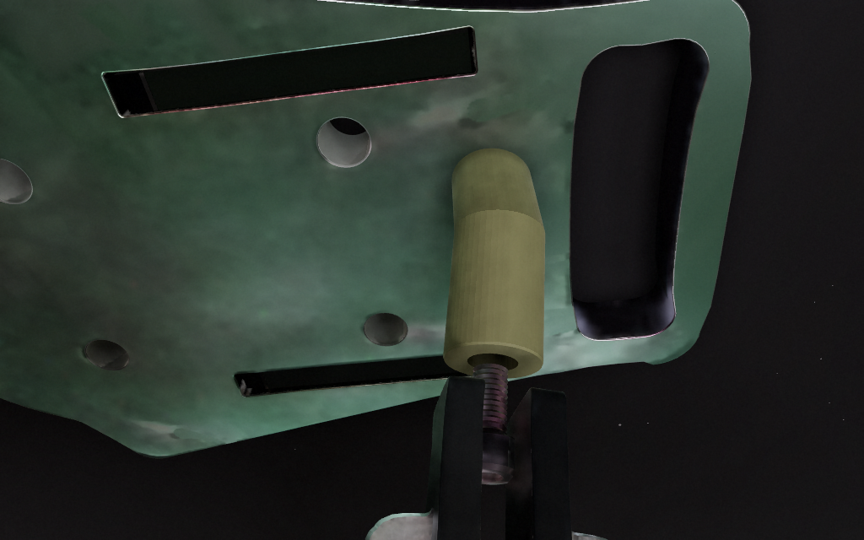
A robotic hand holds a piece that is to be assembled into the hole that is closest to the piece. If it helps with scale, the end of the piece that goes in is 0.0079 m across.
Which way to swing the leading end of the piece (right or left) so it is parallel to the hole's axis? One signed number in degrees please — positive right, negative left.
0.9
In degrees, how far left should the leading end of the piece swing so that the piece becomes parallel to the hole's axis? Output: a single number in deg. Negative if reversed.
-0.9
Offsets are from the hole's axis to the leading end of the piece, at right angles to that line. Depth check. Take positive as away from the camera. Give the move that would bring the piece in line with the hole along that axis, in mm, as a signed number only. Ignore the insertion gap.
+3.6
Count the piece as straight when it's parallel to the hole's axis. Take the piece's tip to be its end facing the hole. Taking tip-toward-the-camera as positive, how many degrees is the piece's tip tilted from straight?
-5.1 degrees
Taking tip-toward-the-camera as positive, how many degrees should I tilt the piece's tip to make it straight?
5.1 degrees
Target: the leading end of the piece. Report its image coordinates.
(490, 370)
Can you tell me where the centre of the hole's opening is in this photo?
(492, 362)
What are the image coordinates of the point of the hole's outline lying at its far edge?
(492, 371)
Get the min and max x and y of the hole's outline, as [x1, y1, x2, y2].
[467, 353, 518, 371]
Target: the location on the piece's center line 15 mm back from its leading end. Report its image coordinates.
(488, 436)
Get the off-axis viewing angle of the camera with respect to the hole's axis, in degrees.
70.1°
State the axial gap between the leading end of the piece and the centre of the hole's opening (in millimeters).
3.3 mm
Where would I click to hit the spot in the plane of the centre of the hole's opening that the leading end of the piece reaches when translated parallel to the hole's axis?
(491, 357)
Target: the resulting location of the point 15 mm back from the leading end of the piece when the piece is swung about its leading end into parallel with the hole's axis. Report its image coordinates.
(486, 438)
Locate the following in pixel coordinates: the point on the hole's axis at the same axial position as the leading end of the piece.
(491, 376)
